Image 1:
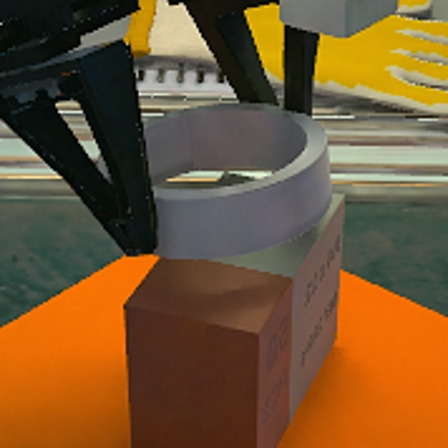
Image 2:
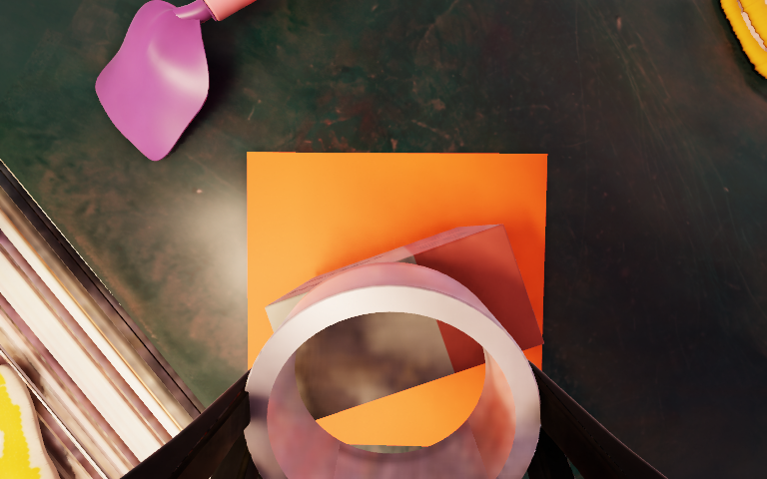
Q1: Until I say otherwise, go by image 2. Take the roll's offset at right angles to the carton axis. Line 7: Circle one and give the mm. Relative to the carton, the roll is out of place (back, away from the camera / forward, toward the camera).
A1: Back, away from the camera, 14.6 mm

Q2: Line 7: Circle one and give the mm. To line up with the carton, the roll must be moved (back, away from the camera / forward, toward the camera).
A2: Forward, toward the camera, 14.6 mm

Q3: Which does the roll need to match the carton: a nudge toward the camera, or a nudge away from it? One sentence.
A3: It needs a nudge toward the camera.

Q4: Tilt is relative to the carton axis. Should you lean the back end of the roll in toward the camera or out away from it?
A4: toward

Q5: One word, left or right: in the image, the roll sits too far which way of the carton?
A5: left

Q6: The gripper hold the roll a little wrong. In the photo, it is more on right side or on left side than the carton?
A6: Left side

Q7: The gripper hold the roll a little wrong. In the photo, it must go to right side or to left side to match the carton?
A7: Right side
